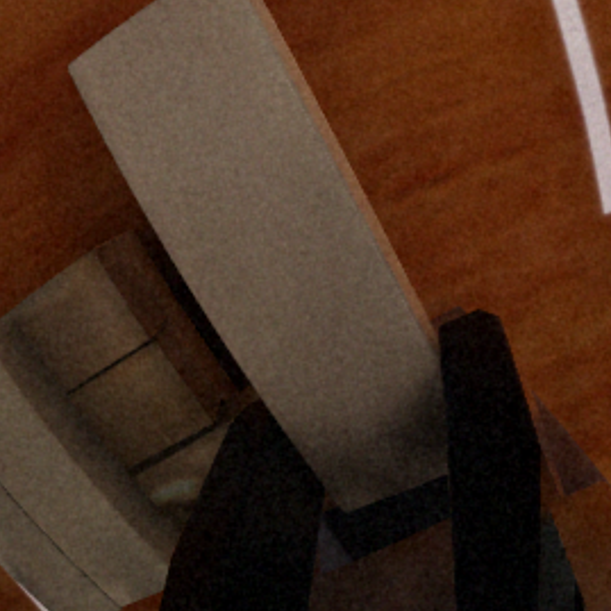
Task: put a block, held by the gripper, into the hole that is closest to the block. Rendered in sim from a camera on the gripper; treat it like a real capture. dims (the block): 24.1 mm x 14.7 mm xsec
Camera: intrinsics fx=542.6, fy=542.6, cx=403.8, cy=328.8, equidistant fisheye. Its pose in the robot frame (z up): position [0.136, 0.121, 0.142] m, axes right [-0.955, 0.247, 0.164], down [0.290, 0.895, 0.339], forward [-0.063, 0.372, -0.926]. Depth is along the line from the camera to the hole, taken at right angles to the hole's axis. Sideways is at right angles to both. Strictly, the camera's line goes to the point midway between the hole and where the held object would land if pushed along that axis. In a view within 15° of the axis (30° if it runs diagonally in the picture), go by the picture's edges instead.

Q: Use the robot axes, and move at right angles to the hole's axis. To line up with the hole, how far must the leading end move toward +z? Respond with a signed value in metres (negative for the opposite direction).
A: -0.0005

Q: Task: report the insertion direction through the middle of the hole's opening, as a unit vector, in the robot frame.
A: [-0.19, 0.98, 0.00]

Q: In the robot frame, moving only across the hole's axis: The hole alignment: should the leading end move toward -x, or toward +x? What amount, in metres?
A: +x, 0.0089 m

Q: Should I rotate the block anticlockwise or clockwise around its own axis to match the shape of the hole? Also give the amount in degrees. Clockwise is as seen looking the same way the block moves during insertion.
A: Anticlockwise, 8 degrees

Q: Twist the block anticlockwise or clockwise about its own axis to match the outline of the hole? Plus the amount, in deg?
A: Anticlockwise, 8 degrees

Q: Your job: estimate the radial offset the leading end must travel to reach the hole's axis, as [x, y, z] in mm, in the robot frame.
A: [8.9, 1.7, -0.5]

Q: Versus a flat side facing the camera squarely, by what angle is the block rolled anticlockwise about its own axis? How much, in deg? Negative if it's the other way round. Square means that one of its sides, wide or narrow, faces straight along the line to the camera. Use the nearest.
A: -16

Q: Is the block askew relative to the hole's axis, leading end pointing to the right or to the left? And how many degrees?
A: Right, 1 degree
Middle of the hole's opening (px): (383, 514)
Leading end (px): (411, 460)
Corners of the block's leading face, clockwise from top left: (347, 459), (473, 406), (488, 459), (343, 515)
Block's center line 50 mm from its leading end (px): (246, 176)
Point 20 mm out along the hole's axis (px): (325, 428)
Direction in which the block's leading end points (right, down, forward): [0.43, 0.82, 0.38]
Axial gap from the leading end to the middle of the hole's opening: 0.0082 m
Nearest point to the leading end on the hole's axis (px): (361, 482)
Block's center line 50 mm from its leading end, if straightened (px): (250, 174)
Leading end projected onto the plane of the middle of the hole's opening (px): (431, 493)
